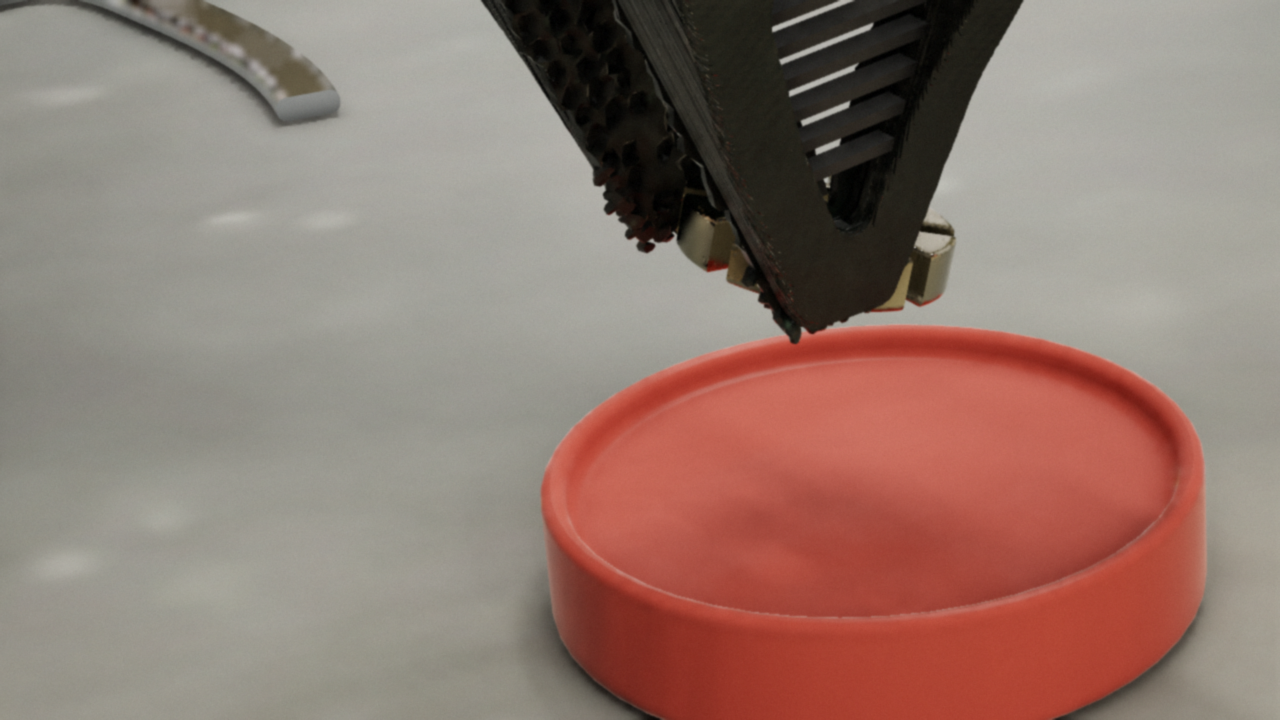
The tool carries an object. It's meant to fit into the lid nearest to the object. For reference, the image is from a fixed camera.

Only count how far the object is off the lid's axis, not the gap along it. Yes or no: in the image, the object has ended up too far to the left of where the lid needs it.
Yes
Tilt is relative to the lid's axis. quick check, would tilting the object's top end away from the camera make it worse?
yes
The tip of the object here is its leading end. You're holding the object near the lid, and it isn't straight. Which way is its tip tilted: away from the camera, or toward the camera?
toward
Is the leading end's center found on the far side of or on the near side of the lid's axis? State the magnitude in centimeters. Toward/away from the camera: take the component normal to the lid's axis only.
0.2 cm to the near side
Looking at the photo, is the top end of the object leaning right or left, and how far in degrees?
Right, 14°
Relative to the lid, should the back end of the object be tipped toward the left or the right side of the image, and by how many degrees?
Toward the left side, 14 degrees
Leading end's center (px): (810, 262)
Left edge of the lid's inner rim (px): (559, 480)
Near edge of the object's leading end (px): (815, 308)
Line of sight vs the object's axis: 72°
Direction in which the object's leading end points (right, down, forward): [-0.16, 0.92, 0.35]
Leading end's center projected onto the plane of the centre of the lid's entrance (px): (825, 470)
